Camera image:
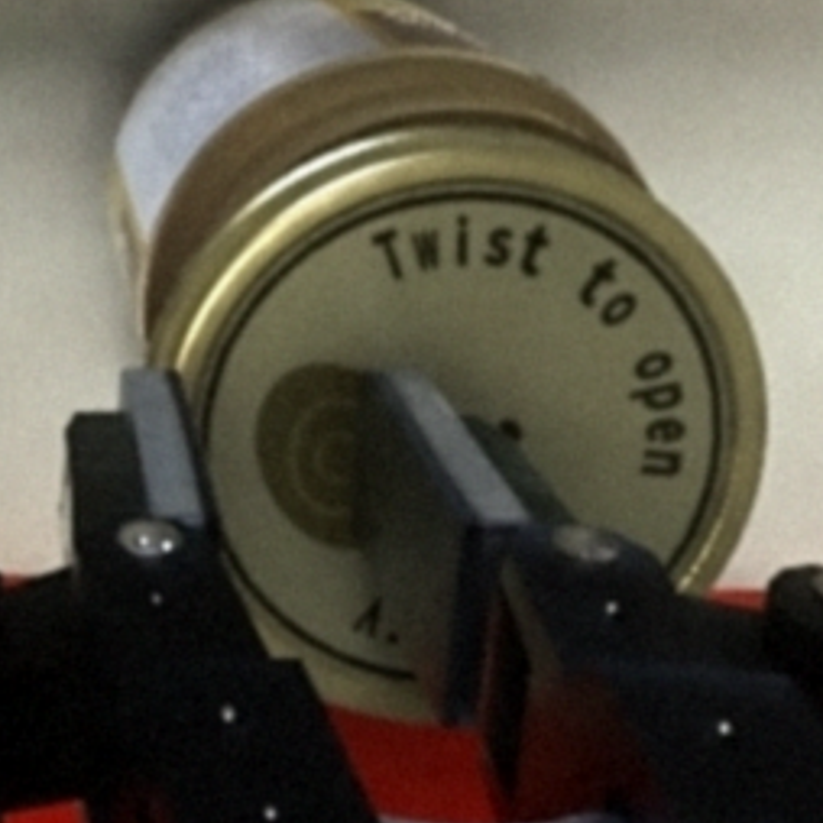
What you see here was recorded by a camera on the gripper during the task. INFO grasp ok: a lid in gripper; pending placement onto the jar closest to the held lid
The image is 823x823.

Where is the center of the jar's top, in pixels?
[437, 355]
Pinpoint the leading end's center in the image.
[435, 421]
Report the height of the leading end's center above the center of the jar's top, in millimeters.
14 mm
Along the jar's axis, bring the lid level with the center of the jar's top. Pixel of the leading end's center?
[404, 375]
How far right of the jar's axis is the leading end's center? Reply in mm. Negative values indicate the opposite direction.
-4
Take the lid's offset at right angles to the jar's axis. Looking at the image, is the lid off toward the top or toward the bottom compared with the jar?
It's off toward the bottom of the image.
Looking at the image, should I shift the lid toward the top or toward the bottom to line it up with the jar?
Shift it toward the top of the image.
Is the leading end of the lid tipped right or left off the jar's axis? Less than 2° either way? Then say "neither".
neither
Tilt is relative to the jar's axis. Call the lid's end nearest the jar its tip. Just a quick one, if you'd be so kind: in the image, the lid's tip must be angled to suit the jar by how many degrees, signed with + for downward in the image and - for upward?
-8°
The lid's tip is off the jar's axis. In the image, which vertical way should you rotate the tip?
Up
